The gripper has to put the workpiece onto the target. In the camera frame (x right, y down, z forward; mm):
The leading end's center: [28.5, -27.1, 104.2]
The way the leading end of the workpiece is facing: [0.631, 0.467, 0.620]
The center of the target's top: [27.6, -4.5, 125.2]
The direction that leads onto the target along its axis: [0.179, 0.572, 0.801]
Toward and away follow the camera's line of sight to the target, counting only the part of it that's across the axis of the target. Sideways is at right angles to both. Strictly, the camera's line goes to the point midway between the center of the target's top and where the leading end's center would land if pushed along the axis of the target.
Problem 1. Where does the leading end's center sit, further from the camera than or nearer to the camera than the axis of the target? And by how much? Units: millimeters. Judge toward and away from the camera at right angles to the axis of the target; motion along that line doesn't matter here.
7.1 mm further
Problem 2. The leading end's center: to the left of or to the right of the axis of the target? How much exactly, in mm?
5.2 mm right
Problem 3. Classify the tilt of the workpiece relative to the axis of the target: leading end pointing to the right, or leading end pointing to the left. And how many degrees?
29° right
